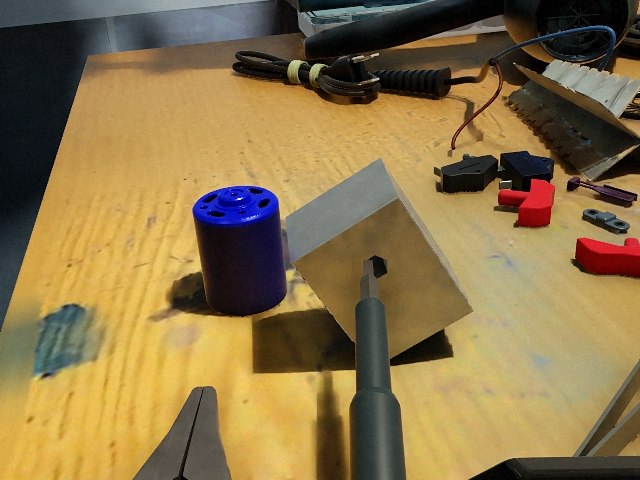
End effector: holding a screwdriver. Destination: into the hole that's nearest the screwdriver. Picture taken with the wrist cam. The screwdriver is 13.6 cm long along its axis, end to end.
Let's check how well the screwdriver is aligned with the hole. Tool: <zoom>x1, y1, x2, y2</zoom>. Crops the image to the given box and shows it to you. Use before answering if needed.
<zoom>280, 200, 420, 340</zoom>
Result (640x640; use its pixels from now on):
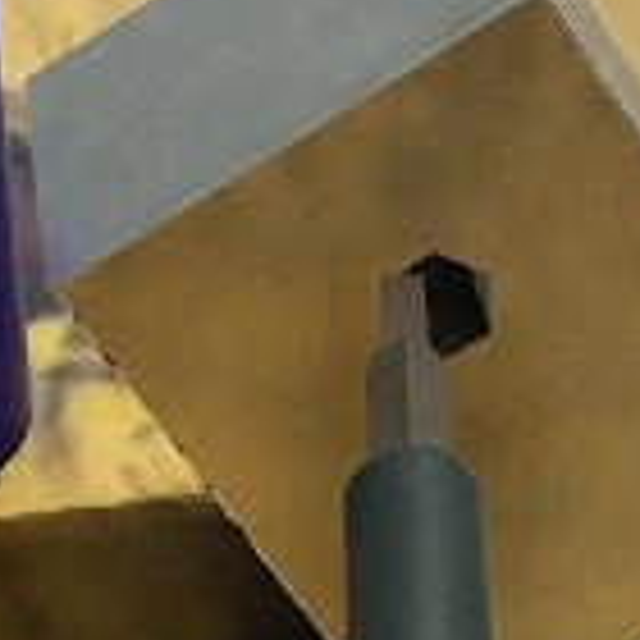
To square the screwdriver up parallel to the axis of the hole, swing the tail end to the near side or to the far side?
Near side
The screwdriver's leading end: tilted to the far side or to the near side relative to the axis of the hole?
Near side
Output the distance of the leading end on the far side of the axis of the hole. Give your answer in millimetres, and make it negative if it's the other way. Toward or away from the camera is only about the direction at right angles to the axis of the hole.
-3.8
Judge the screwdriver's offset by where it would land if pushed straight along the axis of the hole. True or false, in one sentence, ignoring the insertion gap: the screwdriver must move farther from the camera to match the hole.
True, it must move farther from the camera.
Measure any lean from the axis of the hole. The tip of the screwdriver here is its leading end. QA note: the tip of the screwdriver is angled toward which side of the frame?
Right
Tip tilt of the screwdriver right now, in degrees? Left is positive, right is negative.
-9°
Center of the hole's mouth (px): (436, 308)
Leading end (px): (401, 278)
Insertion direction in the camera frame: [-0.09, -0.46, 0.88]
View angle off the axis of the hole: 31°
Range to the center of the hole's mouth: 19.1 cm
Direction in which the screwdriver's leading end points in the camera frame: [0.02, -0.60, 0.80]
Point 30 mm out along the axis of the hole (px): (532, 612)
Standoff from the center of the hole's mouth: 2.2 mm
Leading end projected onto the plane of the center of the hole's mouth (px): (395, 259)
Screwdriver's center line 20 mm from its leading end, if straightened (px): (460, 471)
